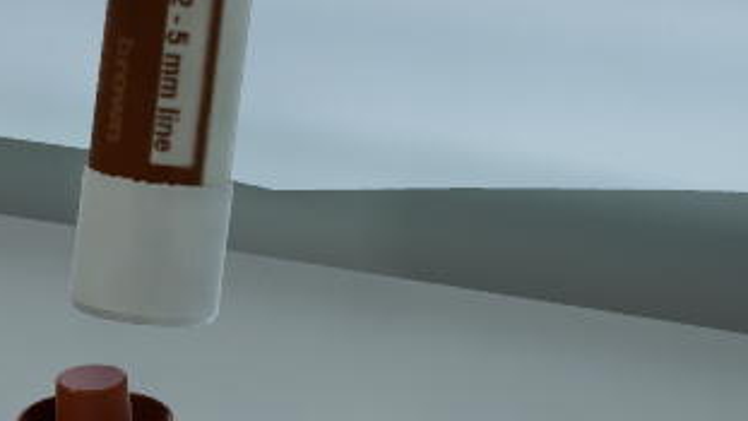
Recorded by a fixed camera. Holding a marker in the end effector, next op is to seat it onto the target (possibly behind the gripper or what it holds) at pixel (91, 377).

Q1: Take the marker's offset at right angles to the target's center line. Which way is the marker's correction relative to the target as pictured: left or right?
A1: Left
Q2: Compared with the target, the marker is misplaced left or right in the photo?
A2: Right
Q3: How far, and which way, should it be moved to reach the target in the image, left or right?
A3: 6.4 mm left
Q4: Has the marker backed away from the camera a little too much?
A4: Yes
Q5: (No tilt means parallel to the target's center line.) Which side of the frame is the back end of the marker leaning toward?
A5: Right
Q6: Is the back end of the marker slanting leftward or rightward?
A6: It slants rightward.
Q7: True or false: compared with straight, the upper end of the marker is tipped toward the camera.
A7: False
